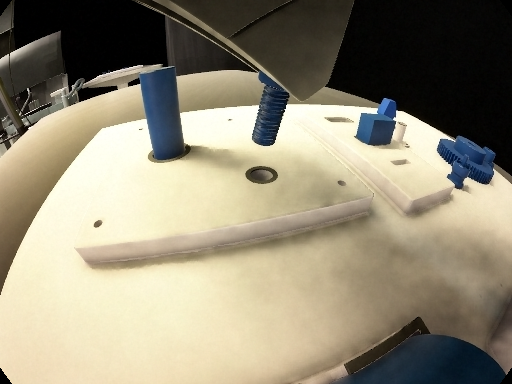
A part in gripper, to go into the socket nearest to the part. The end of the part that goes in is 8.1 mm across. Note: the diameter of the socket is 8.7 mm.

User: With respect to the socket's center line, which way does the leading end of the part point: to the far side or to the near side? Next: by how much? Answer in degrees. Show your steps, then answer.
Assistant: If it were straight, the part would be seen about 67° from end-on
It's seen about 59° from end-on
Its rear end leans 67 - 59 = 8° to the near side, so its leading end points to the far side
=> far side, 8°

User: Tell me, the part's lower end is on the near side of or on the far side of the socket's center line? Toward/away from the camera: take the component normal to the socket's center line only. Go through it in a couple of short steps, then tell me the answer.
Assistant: Leading end at (263, 139), socket at (261, 174)
Gap along the axis ≈ 15.8 mm
Pushed straight in, it lands at (261, 178)
Its miss has a component of 4.0 px to the near side
Scale that way ≈ 1.44 px/mm
Offset = 4.0 / 1.44 = 2.8 mm
=> near side

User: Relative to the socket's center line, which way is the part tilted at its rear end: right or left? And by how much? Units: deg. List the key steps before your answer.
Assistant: Leading end at (263, 139)
10 mm back along its center line: (270, 113)
If it were straight, that would be at (264, 111)
The difference has a component of 6.4 px right
At about 3.19 px/mm, that's 6.4 / 3.19 = 2.0 mm
Its rear end leans asin(2.0 / 10) = 12° that way, so its leading end points left
=> right, 12°
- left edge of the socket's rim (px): (250, 173)
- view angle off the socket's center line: 57°
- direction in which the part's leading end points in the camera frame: [-0.21, 0.67, 0.71]
